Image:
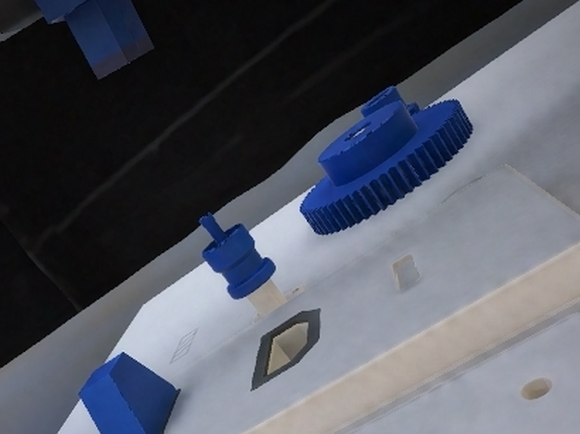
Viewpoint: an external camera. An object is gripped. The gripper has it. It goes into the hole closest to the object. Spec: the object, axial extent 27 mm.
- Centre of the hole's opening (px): (287, 342)
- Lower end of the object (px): (129, 62)
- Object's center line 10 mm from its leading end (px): (97, 4)
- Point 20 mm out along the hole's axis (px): (226, 265)
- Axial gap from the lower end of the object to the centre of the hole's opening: 58.4 mm
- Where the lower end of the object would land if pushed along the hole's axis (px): (315, 313)

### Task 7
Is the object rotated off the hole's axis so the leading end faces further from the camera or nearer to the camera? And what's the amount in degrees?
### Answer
Further, 9 degrees

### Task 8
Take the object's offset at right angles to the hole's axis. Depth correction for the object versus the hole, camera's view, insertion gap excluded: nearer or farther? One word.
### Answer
nearer

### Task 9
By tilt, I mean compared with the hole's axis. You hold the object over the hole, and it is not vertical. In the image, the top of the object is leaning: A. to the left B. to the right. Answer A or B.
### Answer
B

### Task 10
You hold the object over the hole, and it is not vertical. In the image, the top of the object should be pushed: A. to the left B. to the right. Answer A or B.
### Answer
A
